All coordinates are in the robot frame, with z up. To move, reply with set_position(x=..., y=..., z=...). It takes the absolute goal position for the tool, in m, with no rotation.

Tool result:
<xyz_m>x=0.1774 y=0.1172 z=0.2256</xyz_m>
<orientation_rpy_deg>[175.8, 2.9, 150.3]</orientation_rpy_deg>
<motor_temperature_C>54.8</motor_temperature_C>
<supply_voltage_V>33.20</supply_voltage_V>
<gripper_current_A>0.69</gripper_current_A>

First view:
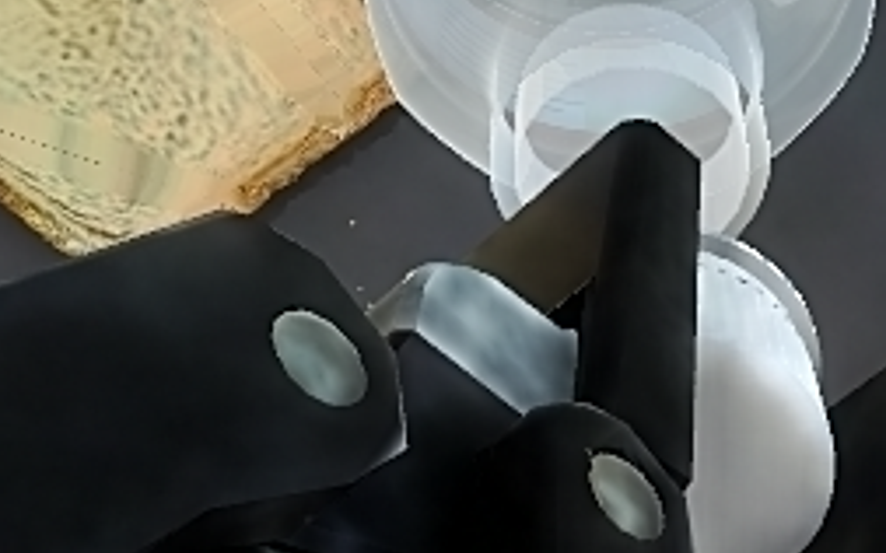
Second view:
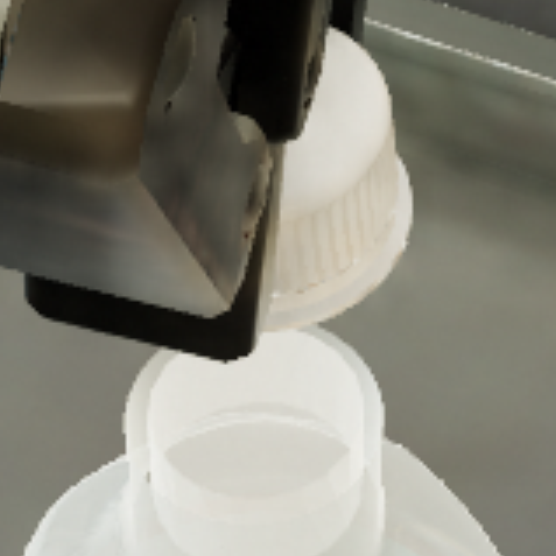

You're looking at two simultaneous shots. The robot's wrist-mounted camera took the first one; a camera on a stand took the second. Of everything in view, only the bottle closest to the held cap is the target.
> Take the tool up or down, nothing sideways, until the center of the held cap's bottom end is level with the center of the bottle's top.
set_position(x=0.1774, y=0.1172, z=0.1974)
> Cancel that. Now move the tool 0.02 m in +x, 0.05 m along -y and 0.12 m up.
set_position(x=0.1974, y=0.0672, z=0.3456)
